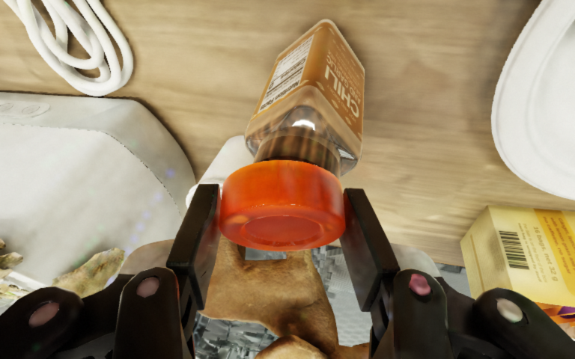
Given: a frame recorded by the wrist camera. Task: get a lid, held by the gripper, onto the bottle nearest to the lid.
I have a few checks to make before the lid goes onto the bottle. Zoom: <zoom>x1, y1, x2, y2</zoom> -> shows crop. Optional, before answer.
<zoom>180, 90, 360, 270</zoom>
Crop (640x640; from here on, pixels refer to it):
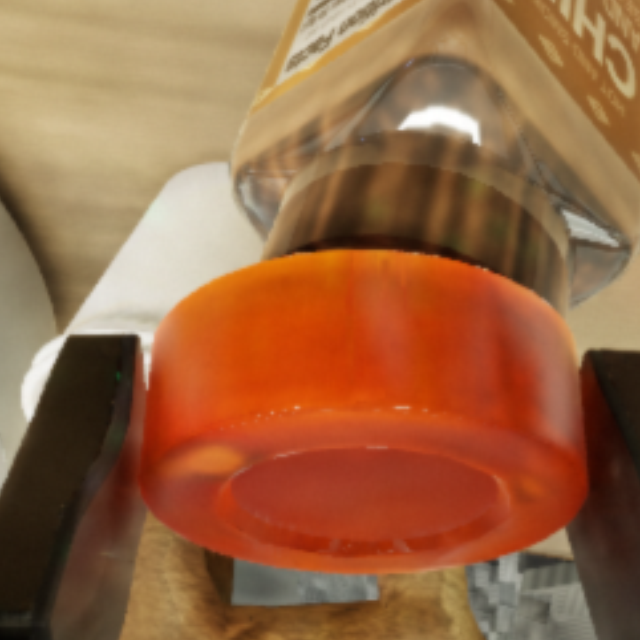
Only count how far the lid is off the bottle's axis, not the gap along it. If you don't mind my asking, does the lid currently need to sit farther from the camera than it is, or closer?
farther
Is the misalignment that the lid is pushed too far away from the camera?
No
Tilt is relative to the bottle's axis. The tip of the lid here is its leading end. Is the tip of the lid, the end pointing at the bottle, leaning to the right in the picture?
No
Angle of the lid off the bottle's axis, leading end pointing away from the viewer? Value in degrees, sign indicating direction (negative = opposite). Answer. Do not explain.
-7
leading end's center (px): (365, 371)
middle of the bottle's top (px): (399, 350)
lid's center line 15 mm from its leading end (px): (364, 506)
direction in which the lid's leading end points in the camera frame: [0.00, -0.85, 0.53]
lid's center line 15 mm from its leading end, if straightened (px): (334, 494)
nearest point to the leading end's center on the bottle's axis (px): (386, 408)
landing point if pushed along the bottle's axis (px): (379, 313)
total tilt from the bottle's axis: 14°
